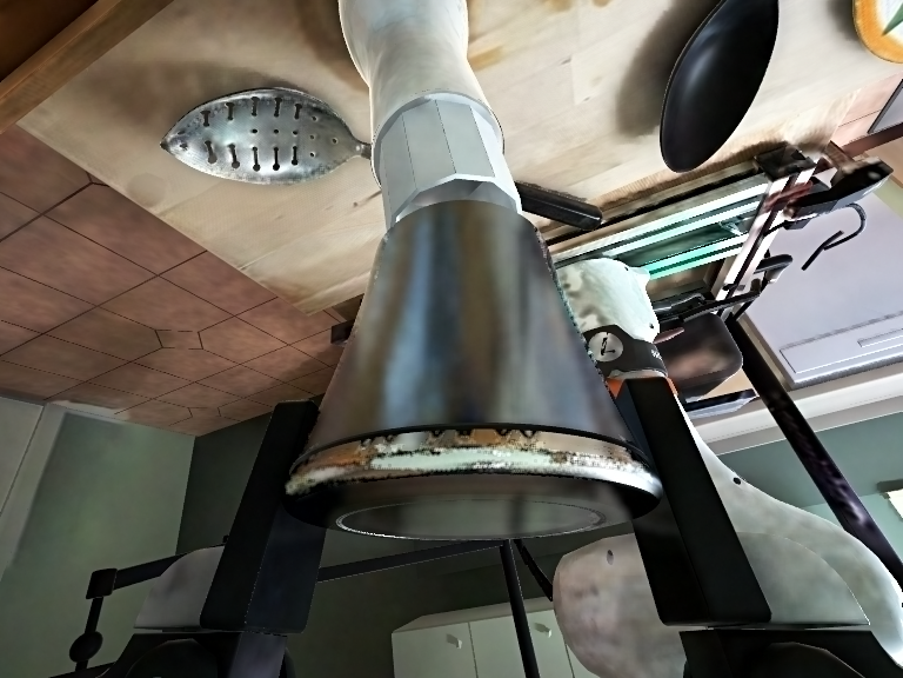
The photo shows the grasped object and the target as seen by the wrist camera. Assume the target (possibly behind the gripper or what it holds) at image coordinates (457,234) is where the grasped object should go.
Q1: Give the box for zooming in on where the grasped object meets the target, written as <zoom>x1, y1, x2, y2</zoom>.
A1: <zoom>210, 140, 730, 660</zoom>
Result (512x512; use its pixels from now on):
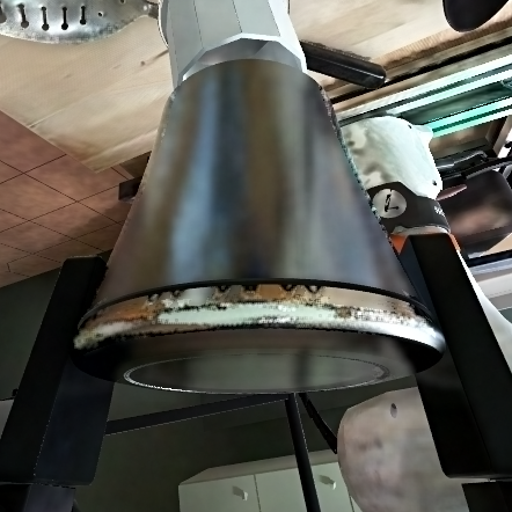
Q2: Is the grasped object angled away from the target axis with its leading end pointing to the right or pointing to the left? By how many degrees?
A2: 9° right
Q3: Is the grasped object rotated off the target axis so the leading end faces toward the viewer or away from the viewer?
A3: Away
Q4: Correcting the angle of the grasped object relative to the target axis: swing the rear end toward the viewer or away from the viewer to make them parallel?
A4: Away
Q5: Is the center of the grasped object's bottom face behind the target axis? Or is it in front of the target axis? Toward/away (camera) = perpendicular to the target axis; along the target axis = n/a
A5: In front
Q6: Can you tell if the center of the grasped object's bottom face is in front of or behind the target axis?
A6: In front
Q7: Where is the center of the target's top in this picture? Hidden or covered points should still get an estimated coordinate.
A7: (242, 93)
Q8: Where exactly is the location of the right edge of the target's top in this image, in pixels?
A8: (309, 75)
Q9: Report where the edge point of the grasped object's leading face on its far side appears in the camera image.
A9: (259, 182)
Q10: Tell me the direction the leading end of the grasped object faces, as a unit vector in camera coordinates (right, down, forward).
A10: [-0.01, -0.83, 0.56]
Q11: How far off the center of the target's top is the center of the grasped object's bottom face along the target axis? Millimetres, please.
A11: 18 mm
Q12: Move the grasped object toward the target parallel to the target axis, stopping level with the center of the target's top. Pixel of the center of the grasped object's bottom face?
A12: (236, 87)
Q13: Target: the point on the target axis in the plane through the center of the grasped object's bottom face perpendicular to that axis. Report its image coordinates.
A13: (254, 137)
